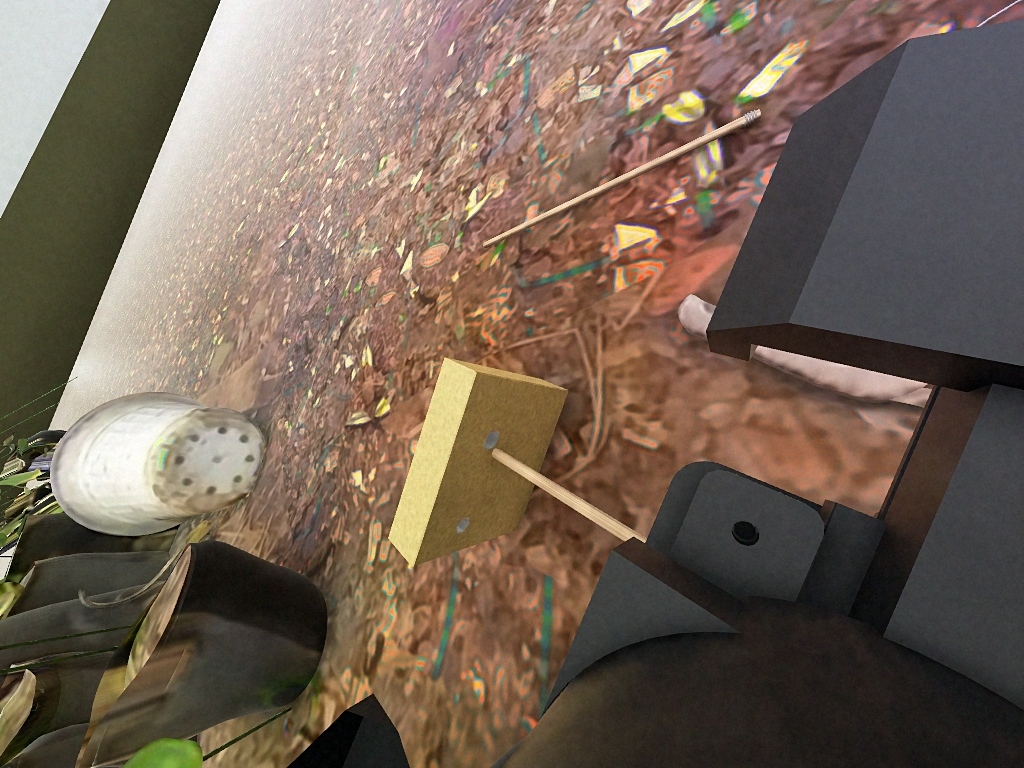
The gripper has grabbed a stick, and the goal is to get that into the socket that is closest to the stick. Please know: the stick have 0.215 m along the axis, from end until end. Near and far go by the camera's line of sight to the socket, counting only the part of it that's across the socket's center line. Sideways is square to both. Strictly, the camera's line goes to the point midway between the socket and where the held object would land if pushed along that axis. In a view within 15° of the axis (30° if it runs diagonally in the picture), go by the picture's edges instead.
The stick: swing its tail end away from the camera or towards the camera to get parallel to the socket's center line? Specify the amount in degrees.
0°
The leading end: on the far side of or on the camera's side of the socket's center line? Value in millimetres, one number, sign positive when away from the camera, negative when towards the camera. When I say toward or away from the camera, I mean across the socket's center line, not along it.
2.4
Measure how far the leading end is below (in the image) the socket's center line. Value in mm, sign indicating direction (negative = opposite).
4.3
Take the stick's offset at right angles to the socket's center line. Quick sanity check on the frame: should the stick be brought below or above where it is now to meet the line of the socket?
Above
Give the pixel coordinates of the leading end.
(494, 452)
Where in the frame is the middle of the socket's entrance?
(491, 440)
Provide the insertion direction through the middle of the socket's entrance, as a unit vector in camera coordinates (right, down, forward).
[-0.72, -0.32, 0.62]
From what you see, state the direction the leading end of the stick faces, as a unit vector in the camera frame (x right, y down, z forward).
[-0.72, -0.31, 0.62]
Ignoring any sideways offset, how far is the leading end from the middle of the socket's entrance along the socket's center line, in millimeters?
3.8 mm
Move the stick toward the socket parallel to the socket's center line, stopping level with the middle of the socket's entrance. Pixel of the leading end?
(489, 449)
